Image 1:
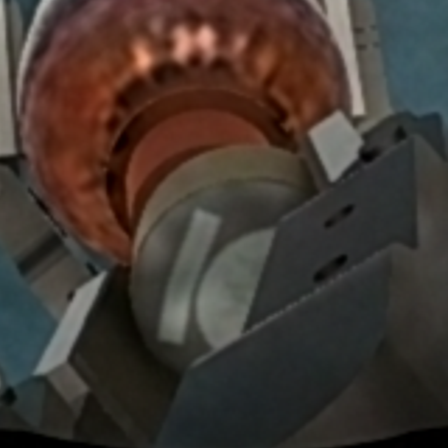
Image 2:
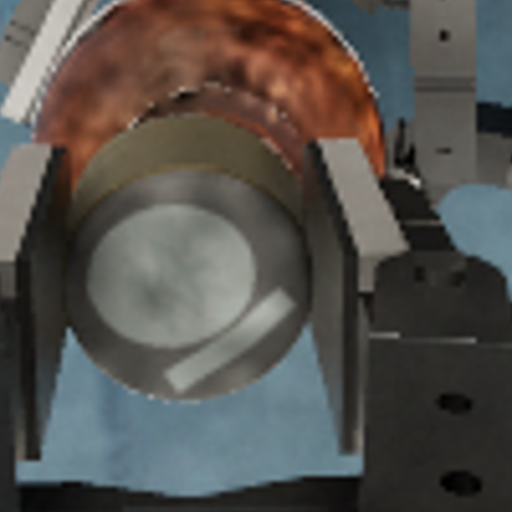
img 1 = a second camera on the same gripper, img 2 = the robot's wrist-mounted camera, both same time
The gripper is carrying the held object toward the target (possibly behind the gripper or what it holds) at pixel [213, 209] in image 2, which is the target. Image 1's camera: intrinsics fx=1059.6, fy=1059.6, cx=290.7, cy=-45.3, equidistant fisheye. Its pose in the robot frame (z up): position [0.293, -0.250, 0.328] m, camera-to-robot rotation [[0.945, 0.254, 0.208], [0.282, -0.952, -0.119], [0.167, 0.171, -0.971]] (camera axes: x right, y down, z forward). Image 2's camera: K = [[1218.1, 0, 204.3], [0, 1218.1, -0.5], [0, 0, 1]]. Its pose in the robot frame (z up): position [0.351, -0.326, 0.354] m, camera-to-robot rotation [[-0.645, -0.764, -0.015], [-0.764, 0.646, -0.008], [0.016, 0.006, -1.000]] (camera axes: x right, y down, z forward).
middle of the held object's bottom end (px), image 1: [249, 254]
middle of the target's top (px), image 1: [213, 222]
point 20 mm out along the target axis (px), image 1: [228, 283]
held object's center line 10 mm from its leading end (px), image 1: [250, 277]
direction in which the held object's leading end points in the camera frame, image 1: [-0.05, -0.02, 1.00]
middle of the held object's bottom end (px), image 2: [186, 229]
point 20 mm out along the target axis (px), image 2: [217, 238]
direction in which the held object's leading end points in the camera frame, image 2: [-0.03, -0.20, 0.98]
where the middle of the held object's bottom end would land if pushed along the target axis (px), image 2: [186, 208]
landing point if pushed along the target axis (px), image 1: [235, 209]
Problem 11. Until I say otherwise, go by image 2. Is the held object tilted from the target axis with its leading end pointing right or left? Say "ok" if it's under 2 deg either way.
ok
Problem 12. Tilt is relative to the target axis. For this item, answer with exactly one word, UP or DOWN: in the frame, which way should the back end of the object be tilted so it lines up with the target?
UP
